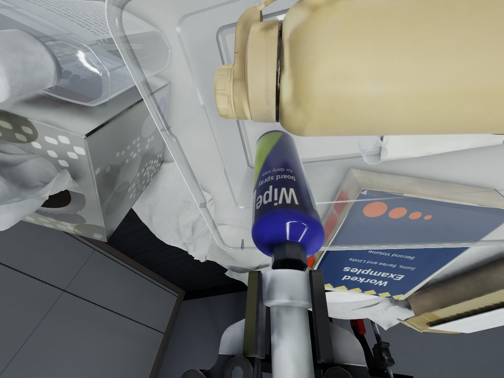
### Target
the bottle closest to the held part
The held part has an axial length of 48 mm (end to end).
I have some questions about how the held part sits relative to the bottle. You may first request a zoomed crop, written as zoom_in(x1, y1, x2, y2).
zoom_in(210, 158, 430, 378)
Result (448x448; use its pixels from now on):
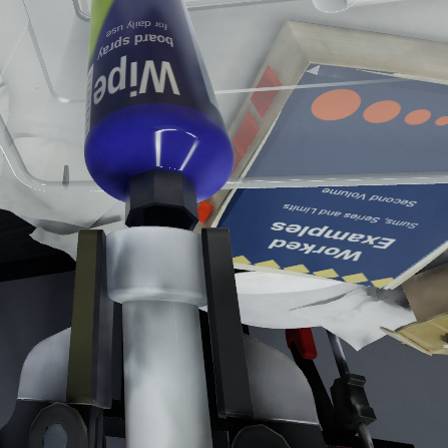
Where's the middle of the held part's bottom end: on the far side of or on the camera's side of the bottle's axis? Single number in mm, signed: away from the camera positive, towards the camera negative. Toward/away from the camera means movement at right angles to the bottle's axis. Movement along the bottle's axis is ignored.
-7.9
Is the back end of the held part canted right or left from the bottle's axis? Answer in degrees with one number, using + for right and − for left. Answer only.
0.3
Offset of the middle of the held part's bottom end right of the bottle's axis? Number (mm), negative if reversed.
-1.8
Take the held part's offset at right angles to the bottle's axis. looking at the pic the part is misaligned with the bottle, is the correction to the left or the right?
to the right
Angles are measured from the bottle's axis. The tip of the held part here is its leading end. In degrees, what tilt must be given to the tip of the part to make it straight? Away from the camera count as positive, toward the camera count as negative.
+13.4°
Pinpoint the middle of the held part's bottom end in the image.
(155, 239)
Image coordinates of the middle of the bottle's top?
(161, 222)
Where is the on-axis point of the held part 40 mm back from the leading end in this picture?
(161, 425)
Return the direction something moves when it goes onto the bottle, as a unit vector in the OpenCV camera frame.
[0.10, -0.65, 0.75]
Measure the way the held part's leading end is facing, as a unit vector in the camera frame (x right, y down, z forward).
[0.06, -0.81, 0.59]
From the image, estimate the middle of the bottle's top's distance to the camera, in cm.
14.3 cm
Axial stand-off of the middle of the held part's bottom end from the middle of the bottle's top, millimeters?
9.7 mm
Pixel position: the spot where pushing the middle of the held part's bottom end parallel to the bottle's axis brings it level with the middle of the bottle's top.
(154, 208)
